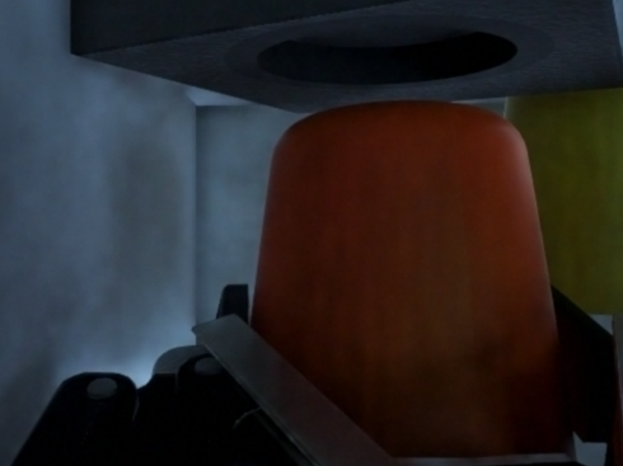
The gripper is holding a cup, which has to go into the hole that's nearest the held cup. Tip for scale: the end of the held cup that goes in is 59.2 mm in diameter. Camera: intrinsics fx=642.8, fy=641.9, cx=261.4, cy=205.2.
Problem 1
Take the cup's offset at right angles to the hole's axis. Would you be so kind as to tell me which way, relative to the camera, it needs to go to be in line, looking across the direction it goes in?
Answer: Toward the camera
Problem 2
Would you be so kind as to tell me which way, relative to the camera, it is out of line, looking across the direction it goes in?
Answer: Away from the camera
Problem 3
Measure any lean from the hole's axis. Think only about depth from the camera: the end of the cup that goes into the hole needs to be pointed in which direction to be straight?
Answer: Toward the camera
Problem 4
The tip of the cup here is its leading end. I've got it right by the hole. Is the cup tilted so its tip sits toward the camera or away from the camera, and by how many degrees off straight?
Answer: Tip away from the camera, 5°
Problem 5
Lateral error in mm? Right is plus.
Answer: 2.9 mm
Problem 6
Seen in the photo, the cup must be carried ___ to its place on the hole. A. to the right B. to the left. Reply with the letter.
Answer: B
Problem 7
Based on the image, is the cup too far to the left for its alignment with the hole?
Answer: No
